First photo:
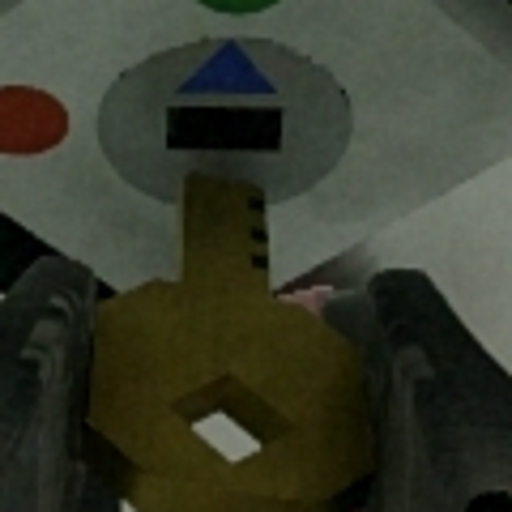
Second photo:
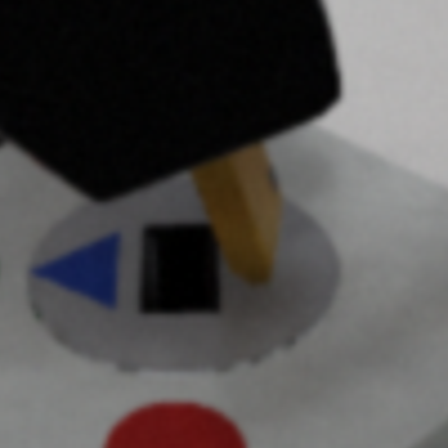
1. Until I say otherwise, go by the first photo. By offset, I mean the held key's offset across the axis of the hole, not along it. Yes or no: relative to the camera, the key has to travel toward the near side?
Yes
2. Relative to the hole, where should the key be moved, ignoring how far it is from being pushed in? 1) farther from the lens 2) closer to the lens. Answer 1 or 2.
2
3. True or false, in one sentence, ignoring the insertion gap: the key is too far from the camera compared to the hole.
True, it is too far from the camera.
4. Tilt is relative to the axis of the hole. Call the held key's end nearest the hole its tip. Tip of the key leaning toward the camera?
No
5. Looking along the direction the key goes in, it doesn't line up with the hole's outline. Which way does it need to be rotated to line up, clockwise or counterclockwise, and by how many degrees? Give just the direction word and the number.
counterclockwise 9
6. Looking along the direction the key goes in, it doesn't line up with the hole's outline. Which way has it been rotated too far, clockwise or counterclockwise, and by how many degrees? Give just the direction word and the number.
clockwise 9
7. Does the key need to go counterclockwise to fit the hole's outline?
Yes
